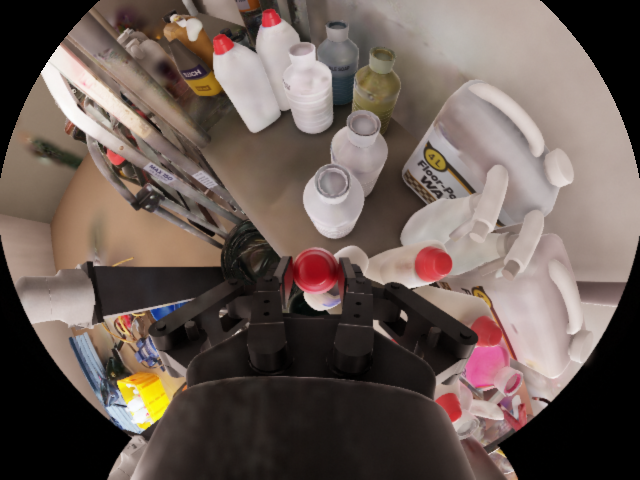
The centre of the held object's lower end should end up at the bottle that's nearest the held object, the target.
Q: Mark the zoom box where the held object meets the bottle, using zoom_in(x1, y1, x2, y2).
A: zoom_in(260, 210, 390, 340)
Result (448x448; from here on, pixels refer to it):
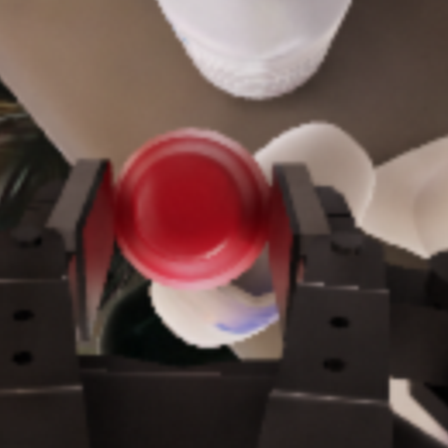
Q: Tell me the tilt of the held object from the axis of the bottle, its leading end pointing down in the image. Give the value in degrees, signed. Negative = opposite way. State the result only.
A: 3
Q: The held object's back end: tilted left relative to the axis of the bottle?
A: No
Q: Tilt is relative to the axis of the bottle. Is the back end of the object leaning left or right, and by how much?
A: Right, 4°
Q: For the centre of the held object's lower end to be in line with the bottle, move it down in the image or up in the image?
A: Down
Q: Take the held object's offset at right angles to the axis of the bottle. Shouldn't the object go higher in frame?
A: No
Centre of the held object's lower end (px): (191, 209)
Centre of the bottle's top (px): (259, 253)
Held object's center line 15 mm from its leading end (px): (189, 208)
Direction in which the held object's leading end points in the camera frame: [0.01, 0.15, 0.99]
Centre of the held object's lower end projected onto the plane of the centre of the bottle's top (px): (202, 205)
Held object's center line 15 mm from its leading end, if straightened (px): (184, 212)
